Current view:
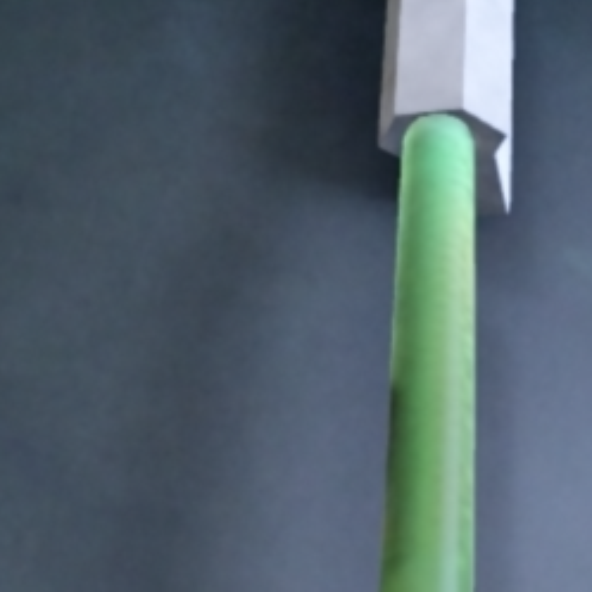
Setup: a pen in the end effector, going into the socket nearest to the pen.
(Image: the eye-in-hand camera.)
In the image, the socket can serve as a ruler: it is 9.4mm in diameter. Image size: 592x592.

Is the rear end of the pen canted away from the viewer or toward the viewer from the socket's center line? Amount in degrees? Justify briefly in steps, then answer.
If it were straight, the pen would be seen about 57° from end-on
It's seen about 50° from end-on
Its rear end leans 57 - 50 = 7° toward the viewer, so its leading end points away from the viewer
Answer: toward, 7 degrees
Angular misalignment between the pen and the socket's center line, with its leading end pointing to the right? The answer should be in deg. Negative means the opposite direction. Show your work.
Leading end at [438, 128]
50 mm back along its center line: [428, 506]
If it were straight, that would be at [422, 524]
The difference has a component of 4.6 px to the right
At about 9.72 px/mm, that's 4.6 / 9.72 = 0.5 mm
Its rear end leans asin(0.5 / 50) = 1° that way, so its leading end points to the left
Answer: -1
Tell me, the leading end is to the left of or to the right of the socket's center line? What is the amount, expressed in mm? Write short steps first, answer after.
Leading end at [438, 128], socket at [443, 140]
Gap along the axis ≈ 3.5 mm
Pushed straight in, it lands at [439, 105]
Its miss has a component of 4.8 px to the left
Scale that way ≈ 8.38 px/mm
Offset = 4.8 / 8.38 = 0.6 mm
Answer: left, 0.6 mm
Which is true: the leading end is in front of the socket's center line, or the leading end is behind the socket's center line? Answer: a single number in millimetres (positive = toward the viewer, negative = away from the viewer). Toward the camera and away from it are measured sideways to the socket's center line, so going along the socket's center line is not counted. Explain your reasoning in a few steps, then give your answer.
Leading end at [438, 128], socket at [443, 140]
Gap along the axis ≈ 3.5 mm
Pushed straight in, it lands at [439, 105]
Its miss has a component of 35.3 px toward the viewer
Scale that way ≈ 4.24 px/mm
Offset = 35.3 / 4.24 = 8.3 mm
Answer: 8.3
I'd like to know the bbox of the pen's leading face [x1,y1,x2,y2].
[406, 109, 471, 147]
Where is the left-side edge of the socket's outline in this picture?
[405, 139]
